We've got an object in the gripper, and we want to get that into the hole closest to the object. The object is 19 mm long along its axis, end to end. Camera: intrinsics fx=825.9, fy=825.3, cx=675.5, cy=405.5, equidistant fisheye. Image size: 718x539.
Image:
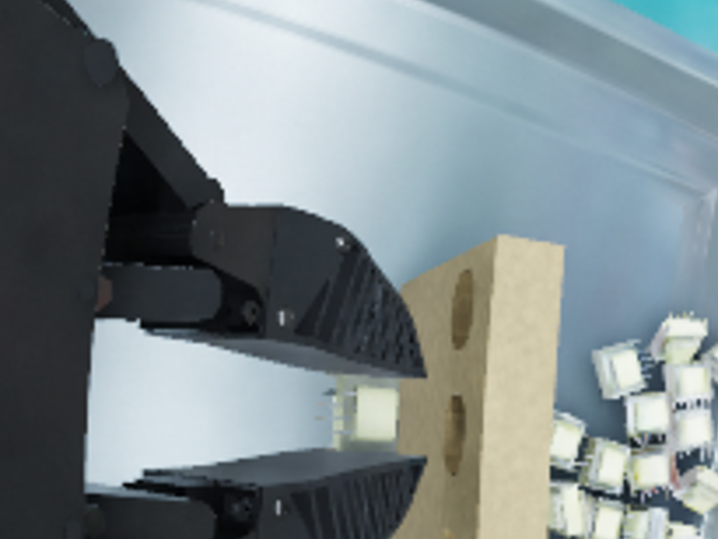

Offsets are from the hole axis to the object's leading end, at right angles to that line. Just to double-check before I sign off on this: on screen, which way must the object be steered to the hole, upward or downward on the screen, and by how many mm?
Downward, 4 mm

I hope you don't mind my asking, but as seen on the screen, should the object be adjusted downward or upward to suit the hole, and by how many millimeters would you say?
Downward, 4 mm

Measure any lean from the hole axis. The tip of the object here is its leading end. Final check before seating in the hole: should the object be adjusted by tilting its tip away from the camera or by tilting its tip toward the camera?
It should be adjusted by tilting its tip 8° toward the camera.
